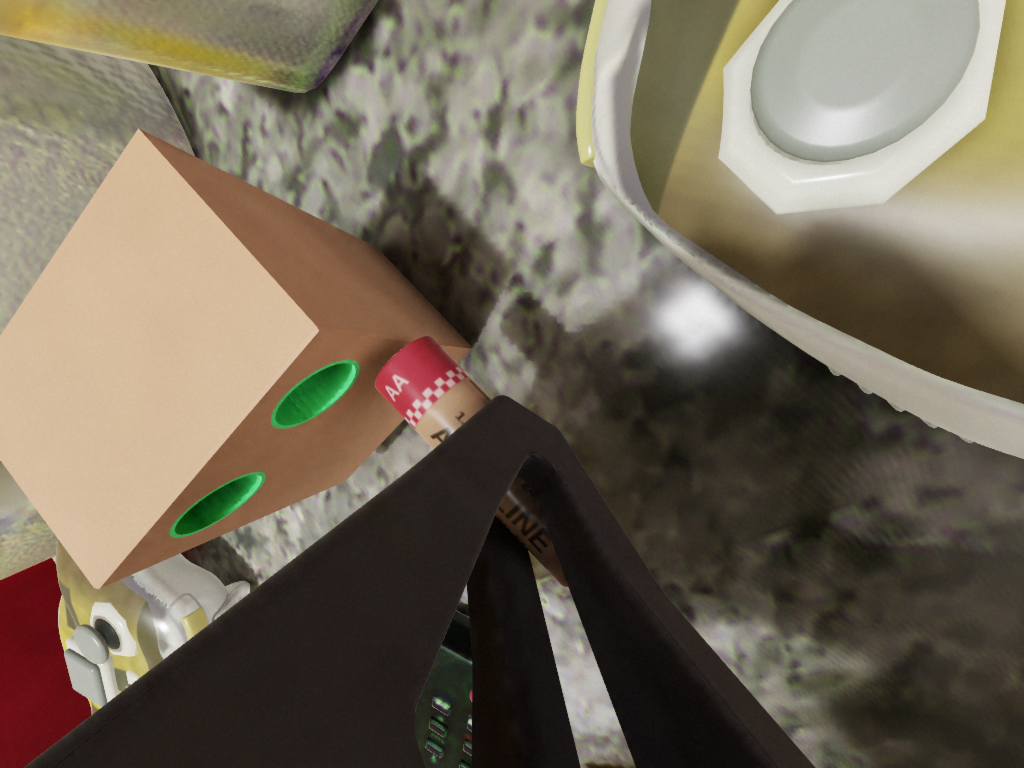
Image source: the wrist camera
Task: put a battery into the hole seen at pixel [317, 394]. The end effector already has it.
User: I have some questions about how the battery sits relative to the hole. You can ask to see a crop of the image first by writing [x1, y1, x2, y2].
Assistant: [180, 120, 630, 570]
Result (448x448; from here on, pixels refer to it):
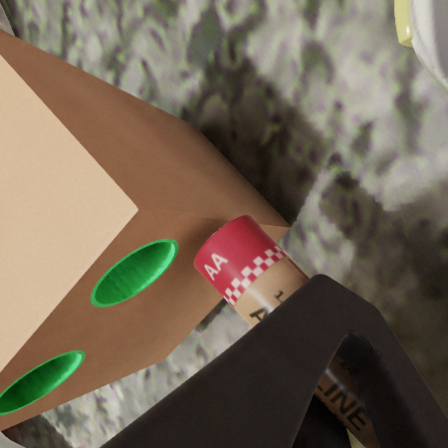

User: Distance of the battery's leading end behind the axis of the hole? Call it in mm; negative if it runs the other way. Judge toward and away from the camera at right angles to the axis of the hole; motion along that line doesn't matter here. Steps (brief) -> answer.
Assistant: Leading end at [218, 236], hole at [137, 273]
Gap along the axis ≈ 3.7 mm
Pushed straight in, it lands at [206, 223]
Its miss has a component of 3.4 px away from the viewer
Scale that way ≈ 2.07 px/mm
Offset = 3.4 / 2.07 = 1.6 mm
=> 1.6

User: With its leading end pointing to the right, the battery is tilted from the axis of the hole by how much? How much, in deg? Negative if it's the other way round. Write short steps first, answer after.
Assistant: Leading end at [218, 236]
30 mm back along its center line: [329, 351]
If it were straight, that would be at [326, 354]
The difference has a component of 3.6 px to the right
At about 5.52 px/mm, that's 3.6 / 5.52 = 0.7 mm
Its tail end leans asin(0.7 / 30) = 1° that way, so its leading end points to the left
=> -1

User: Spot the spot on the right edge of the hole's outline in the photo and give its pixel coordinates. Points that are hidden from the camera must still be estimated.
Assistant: [173, 244]

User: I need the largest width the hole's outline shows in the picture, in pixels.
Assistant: 95 px

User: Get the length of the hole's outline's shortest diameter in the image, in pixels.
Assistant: 34 px

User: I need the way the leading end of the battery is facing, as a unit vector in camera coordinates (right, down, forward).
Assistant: [-0.70, -0.71, 0.10]

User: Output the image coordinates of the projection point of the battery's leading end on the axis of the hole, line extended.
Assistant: [150, 288]
